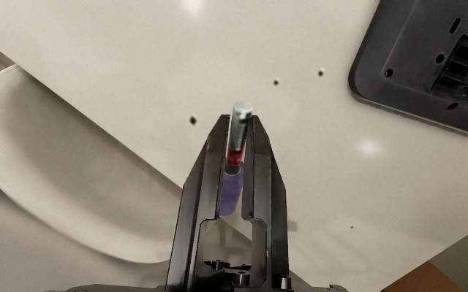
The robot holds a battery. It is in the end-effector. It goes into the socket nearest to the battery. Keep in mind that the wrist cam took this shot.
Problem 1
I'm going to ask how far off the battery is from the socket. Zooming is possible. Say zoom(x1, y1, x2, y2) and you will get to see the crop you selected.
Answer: zoom(190, 110, 290, 210)
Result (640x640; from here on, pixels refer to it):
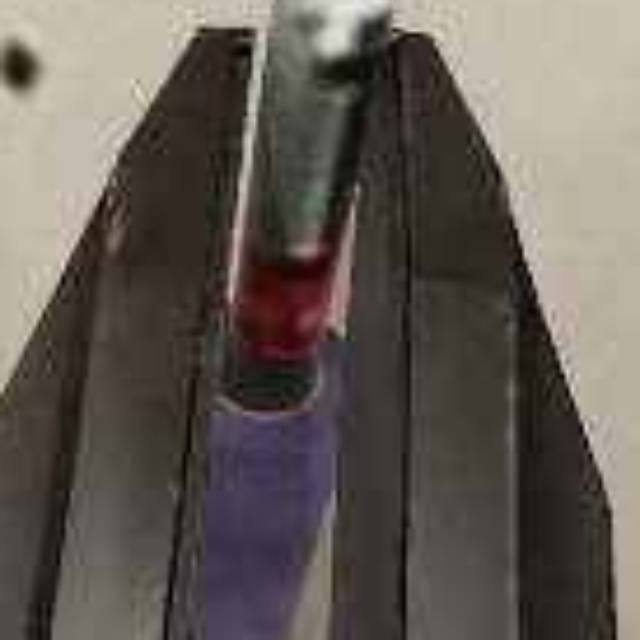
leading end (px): (276, 330)
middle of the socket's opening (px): (264, 370)
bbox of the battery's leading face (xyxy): [230, 296, 322, 366]
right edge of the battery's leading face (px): (322, 339)
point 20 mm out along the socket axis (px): (291, 236)
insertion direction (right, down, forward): [-0.14, 0.73, 0.66]
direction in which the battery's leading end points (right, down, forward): [-0.12, 0.71, 0.69]
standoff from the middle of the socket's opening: 4.7 mm
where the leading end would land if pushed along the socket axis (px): (270, 359)
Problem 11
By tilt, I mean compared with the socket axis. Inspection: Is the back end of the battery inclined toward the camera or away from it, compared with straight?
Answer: The back end is inclined 2° toward the camera.
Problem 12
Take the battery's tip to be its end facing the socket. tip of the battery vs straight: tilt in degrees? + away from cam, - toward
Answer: +2°
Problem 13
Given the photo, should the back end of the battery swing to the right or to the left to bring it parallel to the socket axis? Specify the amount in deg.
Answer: 1° right
